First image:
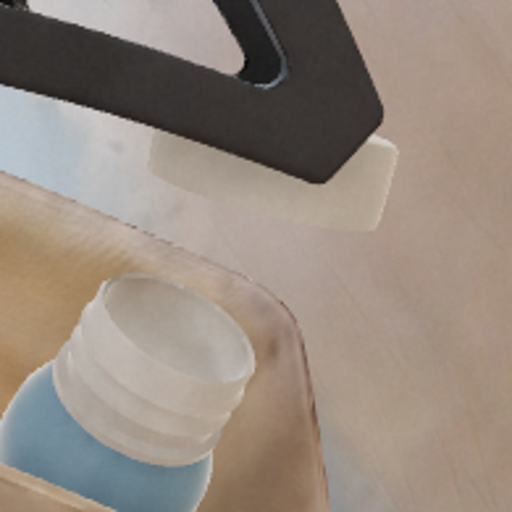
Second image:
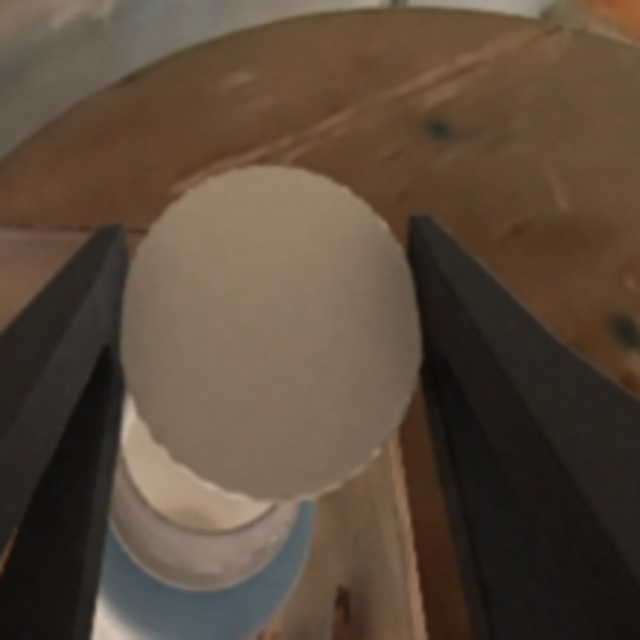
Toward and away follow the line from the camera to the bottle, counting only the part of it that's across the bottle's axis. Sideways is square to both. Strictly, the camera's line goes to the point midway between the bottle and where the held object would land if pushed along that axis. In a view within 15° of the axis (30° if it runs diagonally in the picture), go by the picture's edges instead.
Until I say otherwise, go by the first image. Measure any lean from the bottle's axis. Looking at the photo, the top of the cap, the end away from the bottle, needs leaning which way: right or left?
right

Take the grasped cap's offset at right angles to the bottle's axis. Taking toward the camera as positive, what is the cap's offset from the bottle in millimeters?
5.7 mm

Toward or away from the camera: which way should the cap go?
Away from the camera

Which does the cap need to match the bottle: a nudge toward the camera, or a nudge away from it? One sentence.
It needs a nudge away from the camera.

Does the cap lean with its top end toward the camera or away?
away

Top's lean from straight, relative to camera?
6.1° away from the camera.
